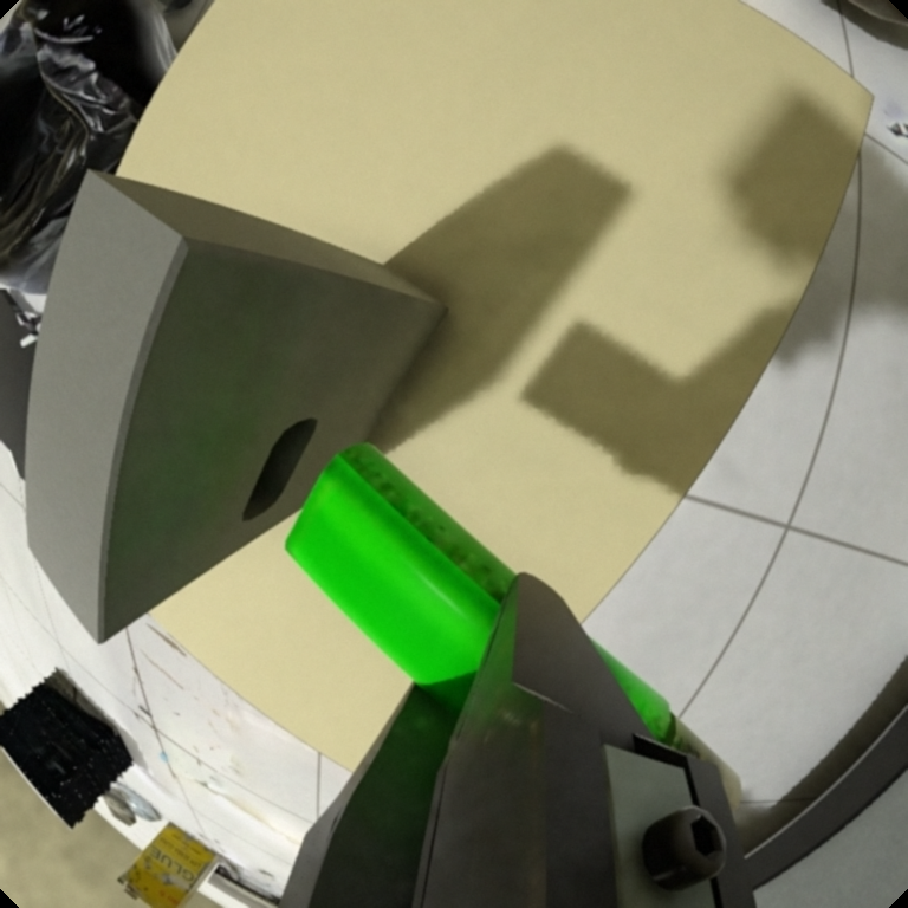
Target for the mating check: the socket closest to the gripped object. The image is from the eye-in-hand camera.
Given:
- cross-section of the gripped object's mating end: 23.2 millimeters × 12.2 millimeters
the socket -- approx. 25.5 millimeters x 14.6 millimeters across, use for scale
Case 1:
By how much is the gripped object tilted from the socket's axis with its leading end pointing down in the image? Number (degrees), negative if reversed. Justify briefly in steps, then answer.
Leading end at (327, 498)
30 mm back along its center line: (466, 630)
If it were straight, that would be at (476, 611)
The difference has a component of 20.6 px down in the image
At about 6.38 px/mm, that's 20.6 / 6.38 = 3.2 mm
Its back end leans asin(3.2 / 30) = 6° that way, so its leading end points up in the image
Answer: -6

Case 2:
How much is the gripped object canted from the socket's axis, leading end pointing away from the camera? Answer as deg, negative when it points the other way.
8

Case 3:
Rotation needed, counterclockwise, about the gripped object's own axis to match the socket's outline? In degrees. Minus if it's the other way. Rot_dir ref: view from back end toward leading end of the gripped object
-1

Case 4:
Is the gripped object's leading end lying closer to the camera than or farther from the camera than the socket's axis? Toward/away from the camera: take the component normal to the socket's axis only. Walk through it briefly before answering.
Leading end at (327, 498), socket at (278, 471)
Gap along the axis ≈ 14.2 mm
Pushed straight in, it lands at (265, 446)
Its miss has a component of 26.0 px closer to the camera
Scale that way ≈ 1.94 px/mm
Offset = 26.0 / 1.94 = 13.4 mm
Answer: Closer

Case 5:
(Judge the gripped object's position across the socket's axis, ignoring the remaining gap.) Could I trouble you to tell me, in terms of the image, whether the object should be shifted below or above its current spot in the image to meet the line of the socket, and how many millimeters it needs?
Below, 1.9 mm

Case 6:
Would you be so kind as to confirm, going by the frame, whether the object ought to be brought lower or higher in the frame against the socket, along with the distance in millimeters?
Lower, 1.9 mm
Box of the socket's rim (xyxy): [242, 418, 317, 521]
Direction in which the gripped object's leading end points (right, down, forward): [-0.74, -0.64, 0.22]
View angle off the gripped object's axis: 69°
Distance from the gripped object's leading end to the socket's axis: 13.6 mm
